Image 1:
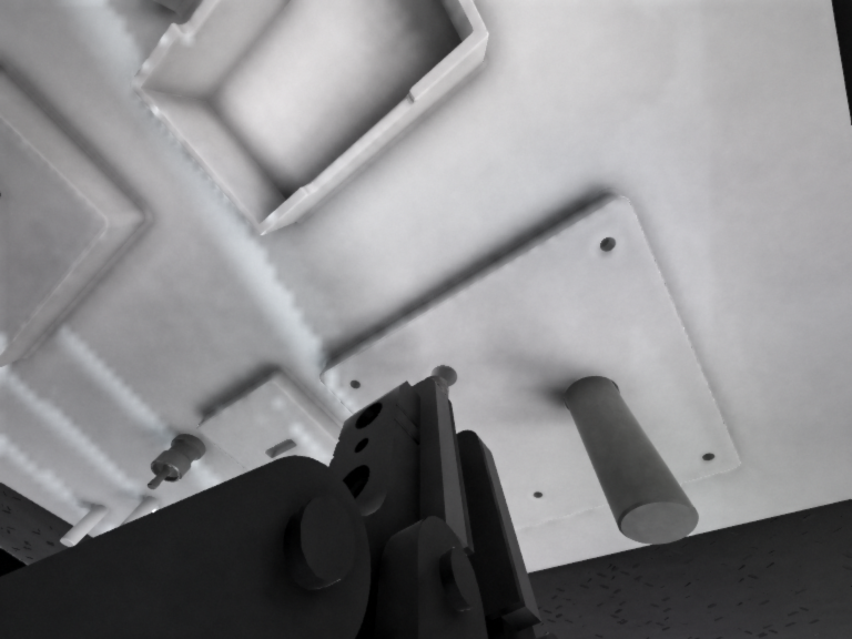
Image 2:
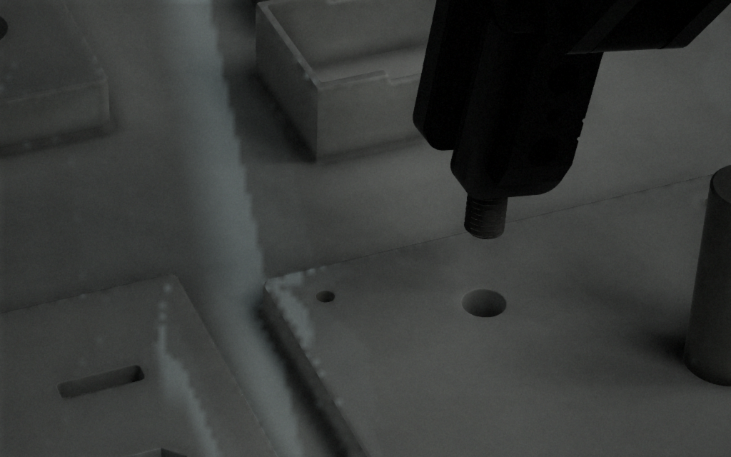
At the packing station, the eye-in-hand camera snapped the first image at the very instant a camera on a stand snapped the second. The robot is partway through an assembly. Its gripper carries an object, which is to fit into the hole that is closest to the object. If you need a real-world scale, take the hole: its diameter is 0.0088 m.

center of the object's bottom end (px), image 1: [434, 386]
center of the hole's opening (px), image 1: [443, 376]
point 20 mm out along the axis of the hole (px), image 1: [439, 419]
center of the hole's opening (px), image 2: [483, 302]
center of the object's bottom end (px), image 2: [484, 228]
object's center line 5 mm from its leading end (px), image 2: [486, 208]
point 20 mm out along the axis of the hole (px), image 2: [490, 224]
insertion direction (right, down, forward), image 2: [-0.03, 0.79, 0.61]
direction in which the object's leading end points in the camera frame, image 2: [-0.06, 0.81, 0.58]
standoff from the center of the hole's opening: 14 mm
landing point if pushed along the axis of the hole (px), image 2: [479, 281]
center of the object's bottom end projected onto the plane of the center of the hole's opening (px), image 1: [438, 360]
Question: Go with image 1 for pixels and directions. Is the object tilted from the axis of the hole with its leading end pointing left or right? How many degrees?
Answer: left, 1°
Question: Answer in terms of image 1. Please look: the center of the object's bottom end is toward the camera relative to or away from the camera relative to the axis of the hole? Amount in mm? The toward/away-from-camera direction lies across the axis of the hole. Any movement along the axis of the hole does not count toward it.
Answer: toward, 6 mm
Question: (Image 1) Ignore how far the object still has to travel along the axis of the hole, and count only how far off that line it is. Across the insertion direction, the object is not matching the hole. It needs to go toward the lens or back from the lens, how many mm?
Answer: Back from the lens, 6 mm.
